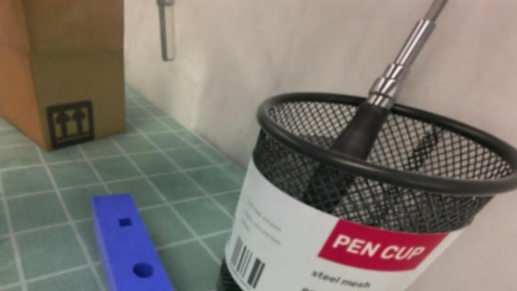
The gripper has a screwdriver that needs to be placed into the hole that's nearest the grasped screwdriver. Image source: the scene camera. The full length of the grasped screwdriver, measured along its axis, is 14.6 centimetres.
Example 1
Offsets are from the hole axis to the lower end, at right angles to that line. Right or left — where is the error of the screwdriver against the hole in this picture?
Right
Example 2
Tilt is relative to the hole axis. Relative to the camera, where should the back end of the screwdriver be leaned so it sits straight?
Toward the camera
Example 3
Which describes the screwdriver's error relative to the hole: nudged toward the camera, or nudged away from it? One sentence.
It's nudged away from the camera.
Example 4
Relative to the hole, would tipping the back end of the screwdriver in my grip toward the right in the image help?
Yes
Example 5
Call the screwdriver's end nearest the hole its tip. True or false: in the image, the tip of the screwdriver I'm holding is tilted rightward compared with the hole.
True
